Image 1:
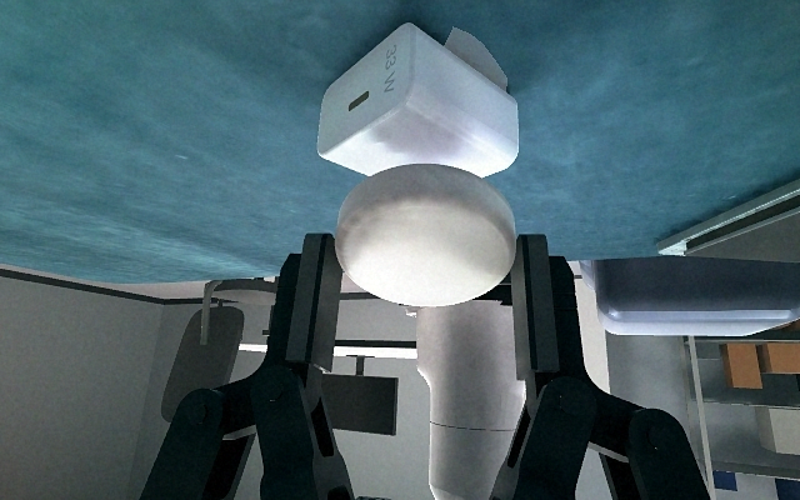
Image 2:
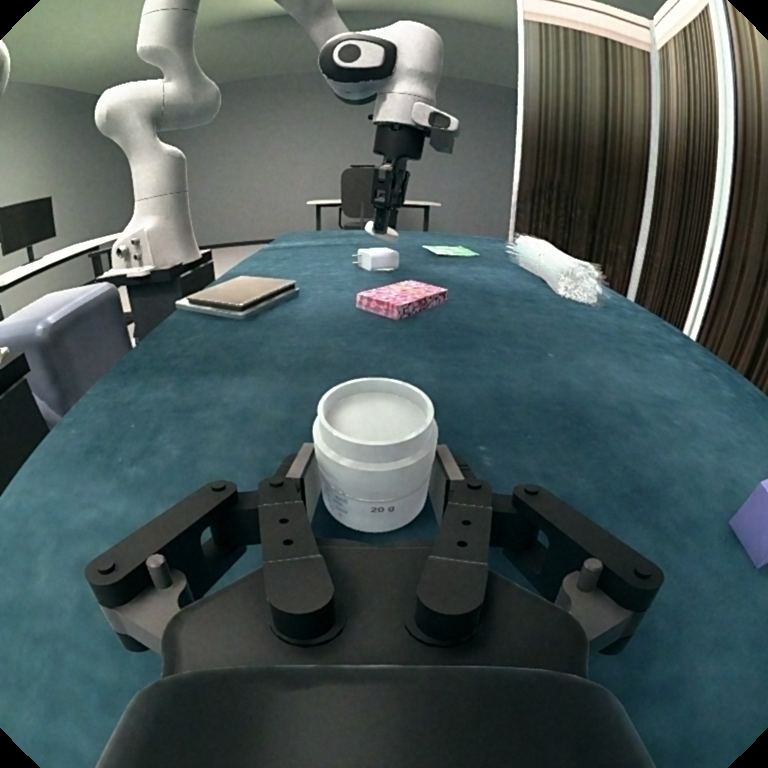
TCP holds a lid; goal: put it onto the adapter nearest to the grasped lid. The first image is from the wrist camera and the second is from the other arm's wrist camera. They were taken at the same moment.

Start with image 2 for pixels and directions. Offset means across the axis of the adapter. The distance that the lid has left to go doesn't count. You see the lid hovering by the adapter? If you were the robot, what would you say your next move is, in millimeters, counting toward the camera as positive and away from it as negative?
-5.4 mm
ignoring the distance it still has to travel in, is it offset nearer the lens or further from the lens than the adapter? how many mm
nearer the lens, 5.4 mm
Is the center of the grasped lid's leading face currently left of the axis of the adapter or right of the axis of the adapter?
Right
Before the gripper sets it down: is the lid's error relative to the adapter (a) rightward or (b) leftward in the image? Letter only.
a
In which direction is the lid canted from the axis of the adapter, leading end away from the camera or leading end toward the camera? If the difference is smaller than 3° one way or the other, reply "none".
Away
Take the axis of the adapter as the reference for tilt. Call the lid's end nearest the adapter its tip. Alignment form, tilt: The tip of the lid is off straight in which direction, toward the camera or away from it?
The tip is off straight by 7° away from the camera.
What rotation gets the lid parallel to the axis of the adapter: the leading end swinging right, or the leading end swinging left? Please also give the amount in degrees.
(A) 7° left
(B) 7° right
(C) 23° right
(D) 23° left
C
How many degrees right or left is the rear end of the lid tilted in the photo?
23° right.
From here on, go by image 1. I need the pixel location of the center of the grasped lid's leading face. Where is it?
(425, 231)
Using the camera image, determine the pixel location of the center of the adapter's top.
(415, 163)
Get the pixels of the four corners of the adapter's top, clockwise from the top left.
(318, 158), (402, 105), (513, 167), (424, 200)
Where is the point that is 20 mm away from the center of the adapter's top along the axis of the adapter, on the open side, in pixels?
(413, 217)
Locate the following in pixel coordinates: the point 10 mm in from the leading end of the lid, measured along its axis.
(424, 255)
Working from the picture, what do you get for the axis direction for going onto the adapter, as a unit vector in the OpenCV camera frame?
[0.05, -0.96, 0.27]
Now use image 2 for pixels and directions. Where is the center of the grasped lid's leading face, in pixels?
(380, 235)
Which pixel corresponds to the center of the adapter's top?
(378, 250)
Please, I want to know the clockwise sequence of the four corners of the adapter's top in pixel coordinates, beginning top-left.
(358, 249), (385, 247), (398, 251), (370, 253)
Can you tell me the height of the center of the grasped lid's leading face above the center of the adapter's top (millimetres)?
26.4 mm
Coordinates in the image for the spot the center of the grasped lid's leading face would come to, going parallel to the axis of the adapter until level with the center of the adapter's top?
(380, 250)
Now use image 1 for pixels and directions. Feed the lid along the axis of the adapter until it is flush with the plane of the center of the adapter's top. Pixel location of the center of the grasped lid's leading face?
(427, 156)
